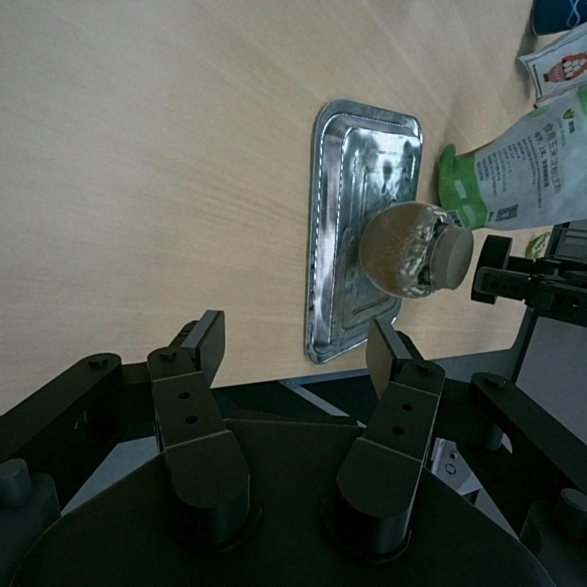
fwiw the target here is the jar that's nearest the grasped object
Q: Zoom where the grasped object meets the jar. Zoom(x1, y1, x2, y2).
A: zoom(410, 170, 550, 310)
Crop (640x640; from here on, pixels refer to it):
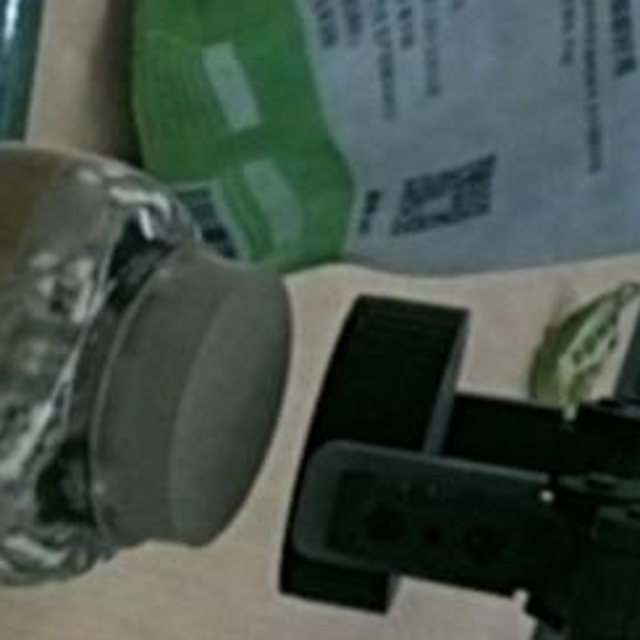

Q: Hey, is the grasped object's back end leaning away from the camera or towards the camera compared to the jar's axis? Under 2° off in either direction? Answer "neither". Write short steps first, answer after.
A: Leading end at (321, 446)
10 mm back along its center line: (375, 456)
If it were straight, that would be at (373, 456)
The difference has a component of 2.5 px away from the camera
At about 1.41 px/mm, that's 2.5 / 1.41 = 1.8 mm
Its back end leans asin(1.8 / 10) = 10° that way, so its leading end points towards the camera
Answer: Away

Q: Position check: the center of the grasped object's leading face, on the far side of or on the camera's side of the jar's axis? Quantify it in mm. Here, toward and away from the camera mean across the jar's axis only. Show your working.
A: Leading end at (321, 446), jar at (233, 411)
Gap along the axis ≈ 7.2 mm
Pushed straight on, it lands at (285, 439)
Its miss has a component of 57.3 px away from the camera
Scale that way ≈ 1.68 px/mm
Offset = 57.3 / 1.68 = 34.1 mm
Answer: 34.1 mm to the far side

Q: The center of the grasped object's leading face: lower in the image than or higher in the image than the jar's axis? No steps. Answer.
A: Lower
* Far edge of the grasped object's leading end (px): (336, 449)
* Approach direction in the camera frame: [-0.70, -0.26, 0.67]
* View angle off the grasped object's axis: 84°
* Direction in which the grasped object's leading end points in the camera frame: [-0.82, -0.23, 0.53]
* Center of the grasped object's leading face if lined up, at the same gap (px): (271, 418)
